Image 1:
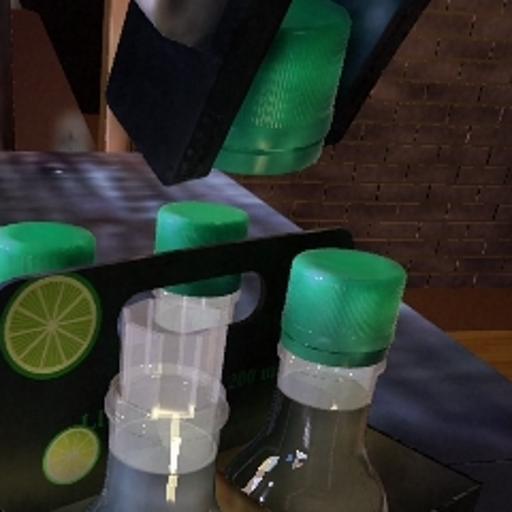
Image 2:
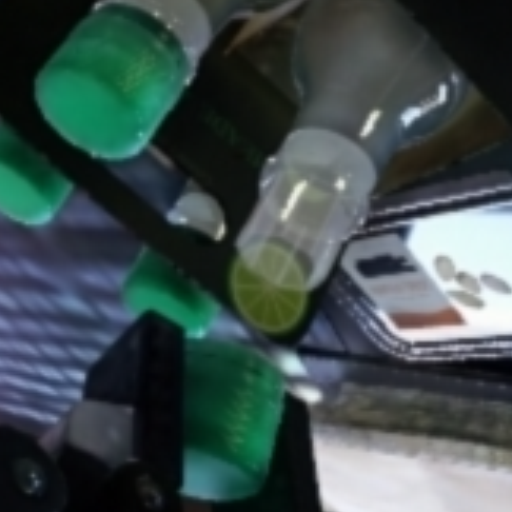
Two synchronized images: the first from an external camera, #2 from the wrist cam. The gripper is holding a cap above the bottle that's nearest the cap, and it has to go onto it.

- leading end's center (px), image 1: (244, 142)
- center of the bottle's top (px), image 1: (174, 316)
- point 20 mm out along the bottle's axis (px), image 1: (183, 213)
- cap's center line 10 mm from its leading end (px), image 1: (254, 80)
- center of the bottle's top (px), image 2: (279, 261)
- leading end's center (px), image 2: (218, 373)
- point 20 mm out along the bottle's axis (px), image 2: (240, 336)
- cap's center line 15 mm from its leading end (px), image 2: (199, 445)
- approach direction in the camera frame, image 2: [0.41, -0.76, 0.50]
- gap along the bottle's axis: 33.4 mm
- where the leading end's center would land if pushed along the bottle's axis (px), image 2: (288, 238)
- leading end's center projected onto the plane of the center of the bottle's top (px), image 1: (221, 327)
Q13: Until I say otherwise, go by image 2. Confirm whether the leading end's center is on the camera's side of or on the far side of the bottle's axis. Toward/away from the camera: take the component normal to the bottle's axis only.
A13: camera's side
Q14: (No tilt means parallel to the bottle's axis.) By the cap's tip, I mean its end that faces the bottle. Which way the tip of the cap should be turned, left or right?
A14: It should be turned to the right.
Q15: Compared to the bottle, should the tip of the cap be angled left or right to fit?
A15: Right.
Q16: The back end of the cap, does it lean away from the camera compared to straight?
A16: No
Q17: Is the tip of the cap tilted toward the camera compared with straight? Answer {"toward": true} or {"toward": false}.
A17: {"toward": false}
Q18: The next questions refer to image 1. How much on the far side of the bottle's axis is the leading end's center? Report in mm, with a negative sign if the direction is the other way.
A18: -3.3
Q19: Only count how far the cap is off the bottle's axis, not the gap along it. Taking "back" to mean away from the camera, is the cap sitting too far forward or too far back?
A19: too far forward
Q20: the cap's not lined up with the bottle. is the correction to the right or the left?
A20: to the left
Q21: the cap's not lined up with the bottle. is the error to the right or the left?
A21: to the right
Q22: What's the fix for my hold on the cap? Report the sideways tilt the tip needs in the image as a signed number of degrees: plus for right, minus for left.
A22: 2°
